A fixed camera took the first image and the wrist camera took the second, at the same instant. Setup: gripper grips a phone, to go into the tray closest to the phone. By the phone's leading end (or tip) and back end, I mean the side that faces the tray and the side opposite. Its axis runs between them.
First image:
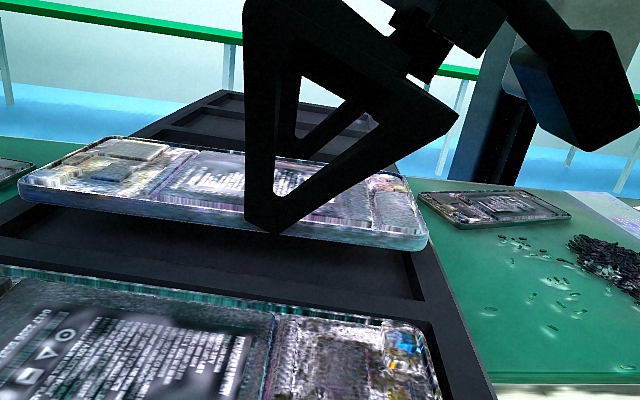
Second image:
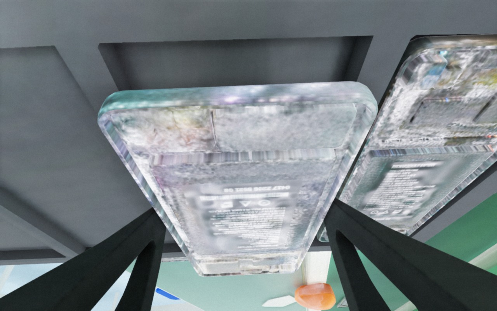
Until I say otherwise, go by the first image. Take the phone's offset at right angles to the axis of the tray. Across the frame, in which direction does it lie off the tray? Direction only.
right

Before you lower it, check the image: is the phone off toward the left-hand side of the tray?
No

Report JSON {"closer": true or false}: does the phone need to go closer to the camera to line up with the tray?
{"closer": false}
